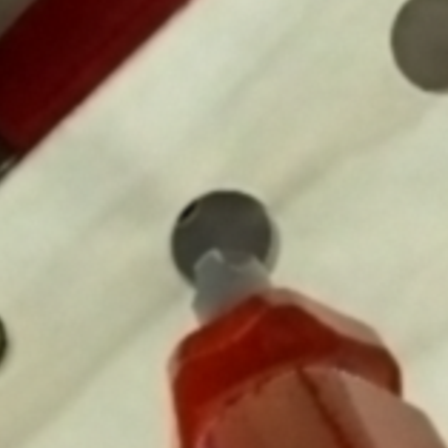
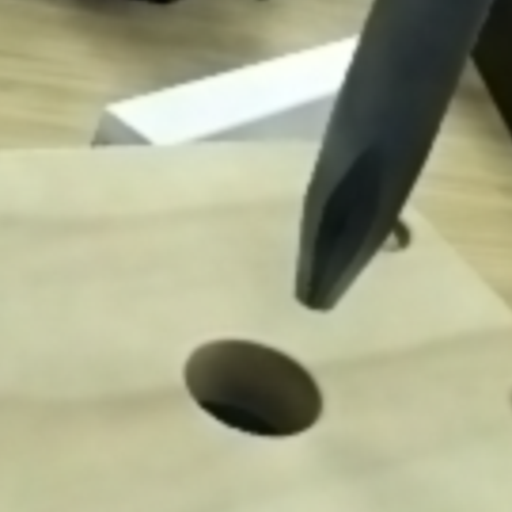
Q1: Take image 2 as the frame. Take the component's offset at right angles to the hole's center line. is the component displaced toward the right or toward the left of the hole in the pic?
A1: toward the right
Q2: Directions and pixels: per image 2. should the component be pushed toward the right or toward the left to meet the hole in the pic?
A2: toward the left
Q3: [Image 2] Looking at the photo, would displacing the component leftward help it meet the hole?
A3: Yes
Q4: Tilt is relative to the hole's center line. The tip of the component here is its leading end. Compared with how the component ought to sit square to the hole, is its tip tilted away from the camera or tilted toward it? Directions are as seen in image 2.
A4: Toward it
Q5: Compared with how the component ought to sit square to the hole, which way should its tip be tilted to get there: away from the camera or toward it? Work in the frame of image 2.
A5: Away from the camera
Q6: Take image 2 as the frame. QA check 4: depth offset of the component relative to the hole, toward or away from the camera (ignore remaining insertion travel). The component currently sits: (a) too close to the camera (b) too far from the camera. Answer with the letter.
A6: b
